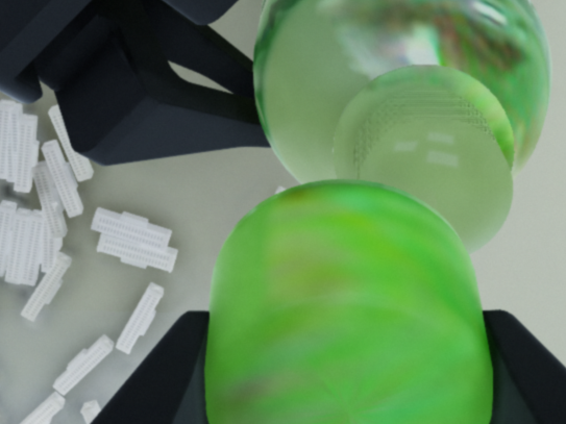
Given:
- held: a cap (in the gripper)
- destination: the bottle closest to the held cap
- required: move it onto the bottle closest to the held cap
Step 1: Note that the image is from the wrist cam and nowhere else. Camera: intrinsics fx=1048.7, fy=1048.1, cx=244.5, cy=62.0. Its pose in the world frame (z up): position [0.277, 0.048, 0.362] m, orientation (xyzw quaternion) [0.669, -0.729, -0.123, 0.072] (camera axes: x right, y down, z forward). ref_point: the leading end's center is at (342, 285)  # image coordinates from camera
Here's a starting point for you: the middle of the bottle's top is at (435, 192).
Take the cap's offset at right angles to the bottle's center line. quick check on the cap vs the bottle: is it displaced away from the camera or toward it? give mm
toward the camera, 10.1 mm
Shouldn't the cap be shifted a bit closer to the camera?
No
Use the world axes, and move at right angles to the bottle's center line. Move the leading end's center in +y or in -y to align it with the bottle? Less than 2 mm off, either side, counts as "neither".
-y
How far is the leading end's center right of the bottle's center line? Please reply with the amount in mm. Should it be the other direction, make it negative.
-14.3
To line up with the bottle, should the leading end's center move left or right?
Right
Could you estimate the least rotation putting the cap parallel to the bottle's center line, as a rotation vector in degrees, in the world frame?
[1, 12, 0]
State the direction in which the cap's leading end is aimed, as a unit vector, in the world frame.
[0.20, -0.01, -0.98]
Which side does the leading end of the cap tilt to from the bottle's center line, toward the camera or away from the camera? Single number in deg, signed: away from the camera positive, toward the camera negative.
-11
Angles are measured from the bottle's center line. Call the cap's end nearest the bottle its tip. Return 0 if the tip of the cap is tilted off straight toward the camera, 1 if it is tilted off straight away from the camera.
0
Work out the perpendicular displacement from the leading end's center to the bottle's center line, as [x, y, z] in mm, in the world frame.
[-8.5, -15.3, 0.0]
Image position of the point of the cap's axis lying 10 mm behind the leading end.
(344, 346)
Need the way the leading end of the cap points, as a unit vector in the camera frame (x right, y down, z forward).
[0.05, -0.46, 0.88]
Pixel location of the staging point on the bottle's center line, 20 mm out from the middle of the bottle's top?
(451, 249)
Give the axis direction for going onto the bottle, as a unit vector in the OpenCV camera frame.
[0.06, -0.28, 0.96]
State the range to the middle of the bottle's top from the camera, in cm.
16.9 cm
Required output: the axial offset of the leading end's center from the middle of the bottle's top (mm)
44.4
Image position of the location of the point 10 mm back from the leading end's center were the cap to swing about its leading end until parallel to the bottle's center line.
(345, 330)
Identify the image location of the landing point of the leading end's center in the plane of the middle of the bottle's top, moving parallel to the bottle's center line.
(334, 148)
